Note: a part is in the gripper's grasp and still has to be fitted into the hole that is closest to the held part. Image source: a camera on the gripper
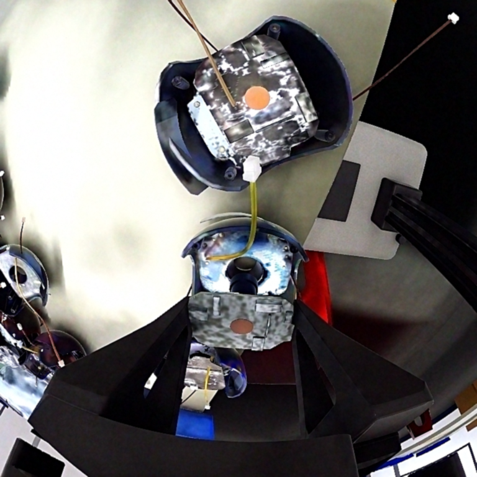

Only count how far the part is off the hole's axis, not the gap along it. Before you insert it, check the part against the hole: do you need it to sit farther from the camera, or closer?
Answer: Farther
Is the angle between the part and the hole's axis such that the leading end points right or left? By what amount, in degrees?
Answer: 0°
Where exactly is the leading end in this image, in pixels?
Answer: (244, 283)
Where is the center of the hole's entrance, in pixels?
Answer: (244, 272)
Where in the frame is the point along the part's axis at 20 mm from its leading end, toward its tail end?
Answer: (242, 307)
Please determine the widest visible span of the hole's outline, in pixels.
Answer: 37
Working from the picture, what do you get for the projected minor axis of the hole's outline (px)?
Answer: 30
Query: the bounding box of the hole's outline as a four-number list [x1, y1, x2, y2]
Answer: [226, 256, 263, 286]
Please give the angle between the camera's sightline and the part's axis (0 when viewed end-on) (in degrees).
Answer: 39
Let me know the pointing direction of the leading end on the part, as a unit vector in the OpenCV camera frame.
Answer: [0.05, -0.46, 0.88]
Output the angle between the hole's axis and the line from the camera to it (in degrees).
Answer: 35
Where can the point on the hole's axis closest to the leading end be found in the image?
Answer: (243, 288)
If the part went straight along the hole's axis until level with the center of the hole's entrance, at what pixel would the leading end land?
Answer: (244, 267)
